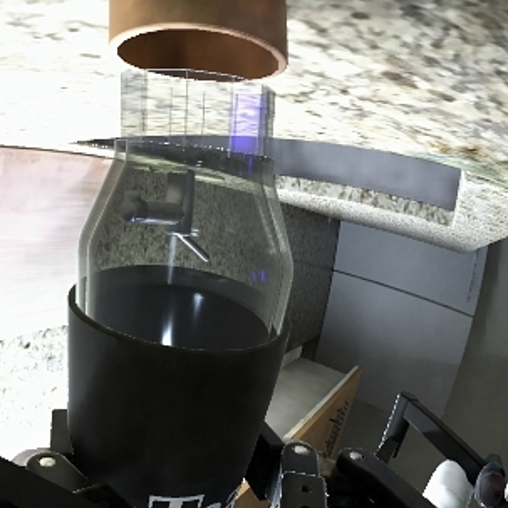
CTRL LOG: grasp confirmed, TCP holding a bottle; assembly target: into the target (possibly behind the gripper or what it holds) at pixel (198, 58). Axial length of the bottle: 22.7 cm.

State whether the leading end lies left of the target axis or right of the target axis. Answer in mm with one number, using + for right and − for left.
0
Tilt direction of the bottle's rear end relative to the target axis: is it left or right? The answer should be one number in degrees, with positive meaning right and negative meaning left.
0
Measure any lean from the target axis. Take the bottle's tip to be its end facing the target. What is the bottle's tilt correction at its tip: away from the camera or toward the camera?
The tip needs 9° away from the camera.
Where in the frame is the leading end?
[197, 82]
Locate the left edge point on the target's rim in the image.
[117, 55]
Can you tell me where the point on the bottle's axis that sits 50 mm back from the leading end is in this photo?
[185, 257]
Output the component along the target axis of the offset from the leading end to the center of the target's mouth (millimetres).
7 mm
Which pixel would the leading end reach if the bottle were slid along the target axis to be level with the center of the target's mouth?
[197, 59]
